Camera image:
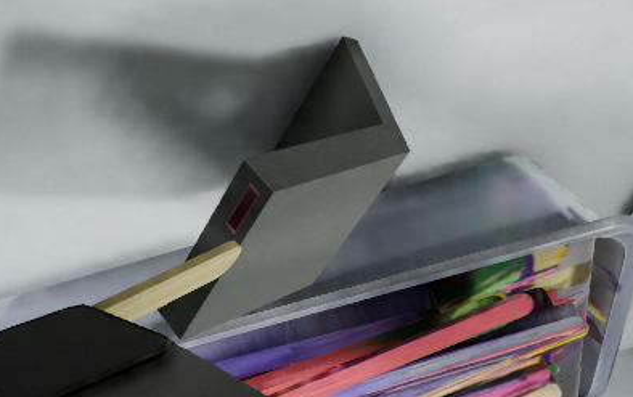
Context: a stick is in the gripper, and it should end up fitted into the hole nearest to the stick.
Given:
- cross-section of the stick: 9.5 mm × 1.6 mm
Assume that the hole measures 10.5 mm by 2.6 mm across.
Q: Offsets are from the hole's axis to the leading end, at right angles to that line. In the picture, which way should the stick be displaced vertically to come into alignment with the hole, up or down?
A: Up

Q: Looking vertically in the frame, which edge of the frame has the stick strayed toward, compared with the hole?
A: The bottom edge

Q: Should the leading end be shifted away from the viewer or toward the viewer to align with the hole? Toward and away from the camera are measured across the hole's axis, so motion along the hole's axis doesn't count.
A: away

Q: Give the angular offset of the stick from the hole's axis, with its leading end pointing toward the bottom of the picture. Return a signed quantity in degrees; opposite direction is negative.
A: -4.2

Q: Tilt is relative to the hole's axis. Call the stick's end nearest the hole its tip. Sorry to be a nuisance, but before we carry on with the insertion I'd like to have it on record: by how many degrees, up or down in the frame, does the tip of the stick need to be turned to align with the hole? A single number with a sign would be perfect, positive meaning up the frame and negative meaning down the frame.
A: -4.2°
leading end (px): (234, 254)
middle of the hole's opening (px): (242, 209)
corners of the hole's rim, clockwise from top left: (249, 186), (257, 195), (235, 231), (227, 222)
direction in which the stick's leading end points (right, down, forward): [0.62, -0.26, 0.74]
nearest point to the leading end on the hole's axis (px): (213, 218)
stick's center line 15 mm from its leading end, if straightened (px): (176, 275)
